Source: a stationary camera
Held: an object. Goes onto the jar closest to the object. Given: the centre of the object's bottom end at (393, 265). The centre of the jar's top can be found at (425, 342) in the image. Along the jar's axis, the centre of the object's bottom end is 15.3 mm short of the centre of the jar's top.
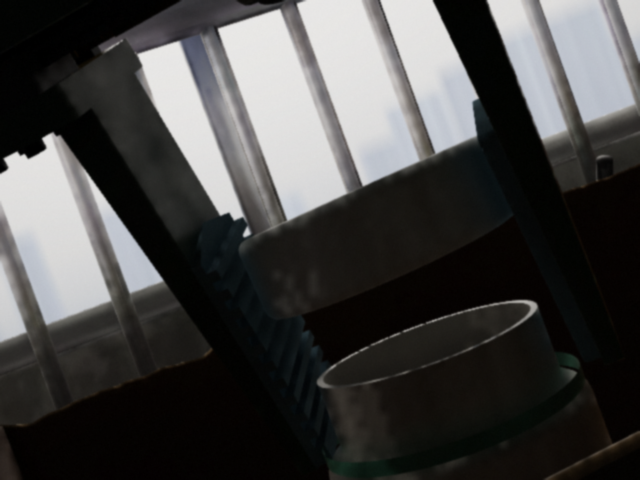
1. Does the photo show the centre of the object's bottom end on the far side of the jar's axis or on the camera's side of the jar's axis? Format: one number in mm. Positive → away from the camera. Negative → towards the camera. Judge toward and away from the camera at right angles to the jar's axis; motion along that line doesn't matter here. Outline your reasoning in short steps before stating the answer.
Leading end at (393, 265), jar at (425, 342)
Gap along the axis ≈ 15.3 mm
Pushed straight on, it lands at (421, 341)
Its miss has a component of 1.7 px away from the camera
Scale that way ≈ 0.93 px/mm
Offset = 1.7 / 0.93 = 1.8 mm
Final answer: 1.8

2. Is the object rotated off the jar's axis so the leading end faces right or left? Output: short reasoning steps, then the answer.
Leading end at (393, 265)
10 mm back along its center line: (371, 216)
If it were straight, that would be at (374, 215)
The difference has a component of 3.6 px left
At about 5.37 px/mm, that's 3.6 / 5.37 = 0.7 mm
Its top leans asin(0.7 / 10) = 4° that way, so its leading end points right
Final answer: Right

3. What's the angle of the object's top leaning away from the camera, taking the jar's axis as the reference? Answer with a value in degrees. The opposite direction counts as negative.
0
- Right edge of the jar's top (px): (536, 302)
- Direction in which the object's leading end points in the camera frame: [0.41, 0.91, 0.03]
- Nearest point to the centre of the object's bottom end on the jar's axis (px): (396, 264)
